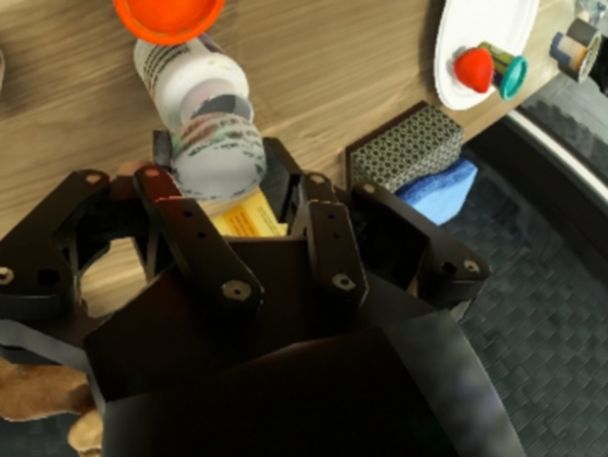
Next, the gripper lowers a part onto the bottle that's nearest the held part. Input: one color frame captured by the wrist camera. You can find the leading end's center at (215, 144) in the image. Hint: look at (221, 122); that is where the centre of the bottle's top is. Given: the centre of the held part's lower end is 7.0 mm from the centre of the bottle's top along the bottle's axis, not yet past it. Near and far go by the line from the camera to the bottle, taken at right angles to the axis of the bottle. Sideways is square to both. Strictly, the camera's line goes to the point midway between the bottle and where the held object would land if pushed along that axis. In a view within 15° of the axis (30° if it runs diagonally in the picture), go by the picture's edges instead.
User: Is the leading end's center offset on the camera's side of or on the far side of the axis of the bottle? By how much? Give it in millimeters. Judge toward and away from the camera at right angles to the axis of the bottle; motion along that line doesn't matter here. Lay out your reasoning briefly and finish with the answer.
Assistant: Leading end at (215, 144), bottle at (221, 122)
Gap along the axis ≈ 7.0 mm
Pushed straight on, it lands at (210, 135)
Its miss has a component of 3.8 px away from the camera
Scale that way ≈ 1.69 px/mm
Offset = 3.8 / 1.69 = 2.2 mm
=> Far side, 2.2 mm
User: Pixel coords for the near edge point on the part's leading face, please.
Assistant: (195, 115)
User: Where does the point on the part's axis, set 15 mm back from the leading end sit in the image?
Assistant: (219, 170)
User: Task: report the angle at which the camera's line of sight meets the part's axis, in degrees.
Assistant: 46°
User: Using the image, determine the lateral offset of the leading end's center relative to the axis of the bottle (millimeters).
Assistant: 7.7 mm
